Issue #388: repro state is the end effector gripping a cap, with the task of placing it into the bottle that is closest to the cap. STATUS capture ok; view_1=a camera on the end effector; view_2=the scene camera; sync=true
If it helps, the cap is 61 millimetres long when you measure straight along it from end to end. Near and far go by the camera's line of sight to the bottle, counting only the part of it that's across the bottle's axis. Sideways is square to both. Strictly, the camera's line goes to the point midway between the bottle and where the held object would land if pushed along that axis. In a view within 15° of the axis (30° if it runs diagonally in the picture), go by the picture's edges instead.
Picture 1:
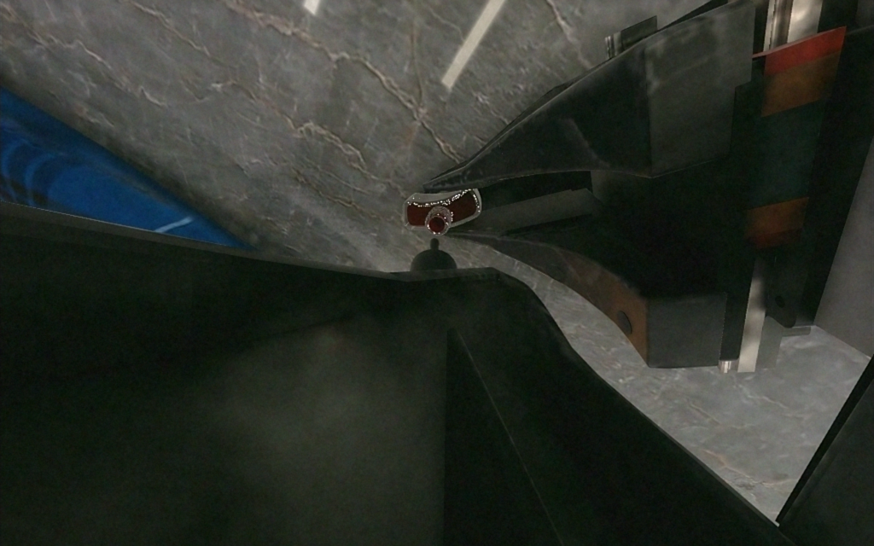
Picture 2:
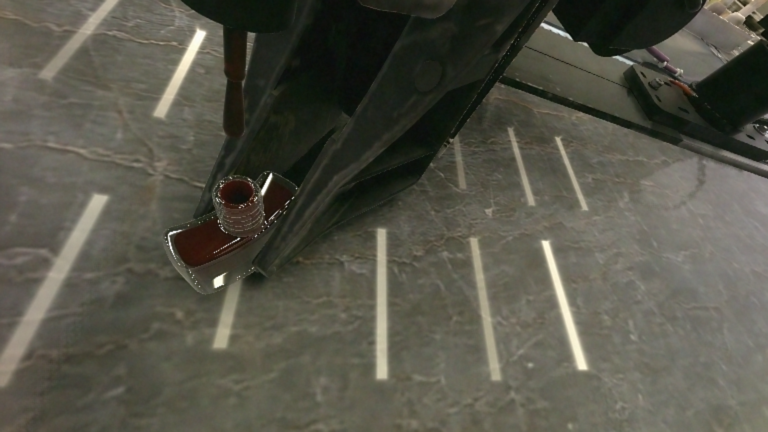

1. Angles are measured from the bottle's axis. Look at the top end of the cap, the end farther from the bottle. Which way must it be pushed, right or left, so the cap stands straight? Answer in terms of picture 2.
Left
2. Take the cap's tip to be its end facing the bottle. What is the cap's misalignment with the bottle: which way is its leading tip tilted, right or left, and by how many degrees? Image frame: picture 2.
Left, 7 degrees
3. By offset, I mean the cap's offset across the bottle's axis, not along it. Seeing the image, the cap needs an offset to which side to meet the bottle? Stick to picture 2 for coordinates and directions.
The left
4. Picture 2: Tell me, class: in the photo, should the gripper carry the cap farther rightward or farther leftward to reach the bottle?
It should carry it farther leftward.
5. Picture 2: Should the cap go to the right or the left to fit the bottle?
It should go to the left.
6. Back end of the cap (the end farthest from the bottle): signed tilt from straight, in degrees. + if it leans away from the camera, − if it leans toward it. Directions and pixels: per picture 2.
2°
